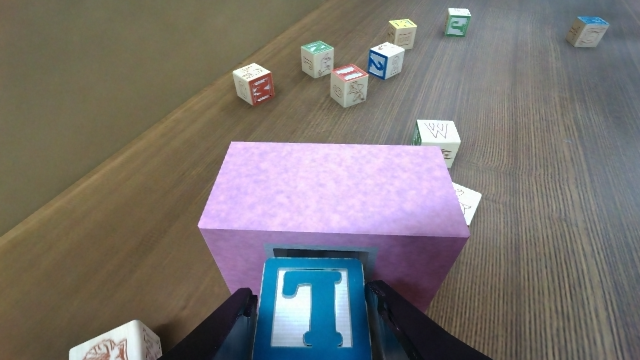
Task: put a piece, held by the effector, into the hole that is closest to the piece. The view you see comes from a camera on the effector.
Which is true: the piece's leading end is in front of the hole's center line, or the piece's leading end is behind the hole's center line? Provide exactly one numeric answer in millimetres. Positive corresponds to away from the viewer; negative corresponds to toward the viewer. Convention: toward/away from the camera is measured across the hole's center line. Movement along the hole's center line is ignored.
-2.0

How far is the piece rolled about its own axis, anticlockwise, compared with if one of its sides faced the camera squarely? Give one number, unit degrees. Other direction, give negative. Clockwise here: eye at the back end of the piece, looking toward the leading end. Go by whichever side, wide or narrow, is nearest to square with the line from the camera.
-0.5

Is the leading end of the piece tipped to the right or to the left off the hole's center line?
Left

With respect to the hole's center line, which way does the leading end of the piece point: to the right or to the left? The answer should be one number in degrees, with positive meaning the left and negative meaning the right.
3.1

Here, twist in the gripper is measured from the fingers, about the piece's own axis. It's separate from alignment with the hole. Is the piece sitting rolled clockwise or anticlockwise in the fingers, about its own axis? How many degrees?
2.3° clockwise

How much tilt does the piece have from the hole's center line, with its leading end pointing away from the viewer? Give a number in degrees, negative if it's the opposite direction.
-0.4

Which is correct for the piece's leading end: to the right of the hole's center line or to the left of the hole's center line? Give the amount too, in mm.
2.7 mm left

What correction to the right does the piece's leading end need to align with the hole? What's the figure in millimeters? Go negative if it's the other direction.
2.7
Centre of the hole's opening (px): (320, 272)
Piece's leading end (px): (312, 279)
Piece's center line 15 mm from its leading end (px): (312, 324)
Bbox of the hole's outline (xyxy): [272, 248, 369, 293]
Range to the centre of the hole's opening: 11.6 cm
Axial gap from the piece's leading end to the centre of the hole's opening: 3.6 mm
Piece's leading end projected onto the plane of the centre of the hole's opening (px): (313, 269)
